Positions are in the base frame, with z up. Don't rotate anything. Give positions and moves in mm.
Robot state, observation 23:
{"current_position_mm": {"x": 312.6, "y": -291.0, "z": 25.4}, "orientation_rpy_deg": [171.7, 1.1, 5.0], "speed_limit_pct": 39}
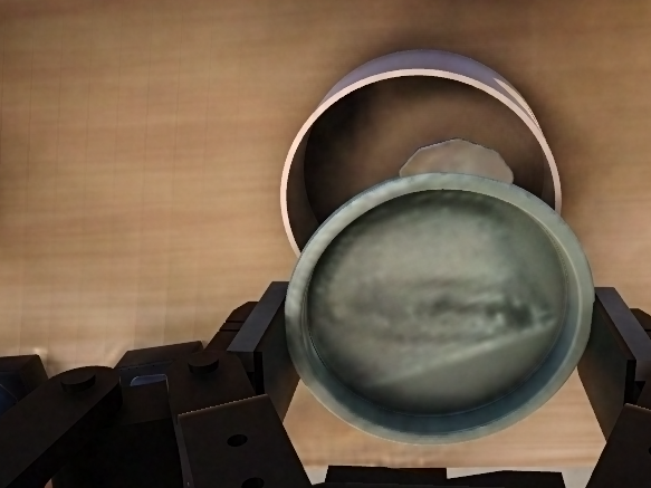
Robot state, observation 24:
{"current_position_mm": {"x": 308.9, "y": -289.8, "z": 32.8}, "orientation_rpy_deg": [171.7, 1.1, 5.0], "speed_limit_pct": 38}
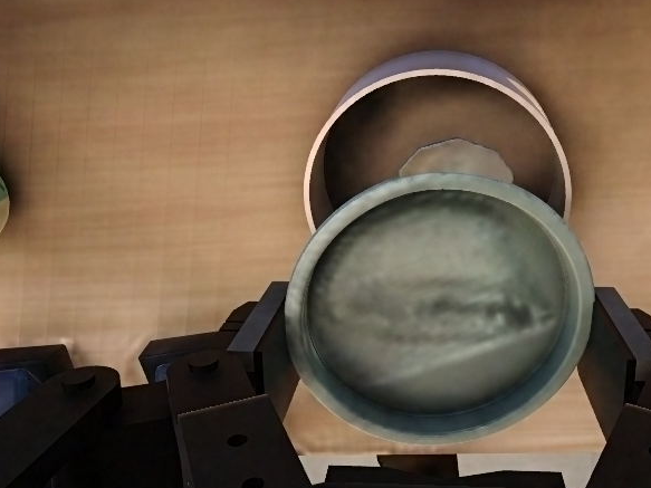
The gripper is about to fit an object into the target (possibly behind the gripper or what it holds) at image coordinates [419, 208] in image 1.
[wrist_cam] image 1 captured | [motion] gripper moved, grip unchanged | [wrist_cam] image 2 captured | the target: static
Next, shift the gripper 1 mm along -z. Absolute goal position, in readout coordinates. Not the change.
{"x": 308.9, "y": -289.8, "z": 31.8}

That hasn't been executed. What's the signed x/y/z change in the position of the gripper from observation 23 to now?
{"x": -3.7, "y": 1.2, "z": 7.4}

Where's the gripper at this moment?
{"x": 308.9, "y": -289.8, "z": 32.8}
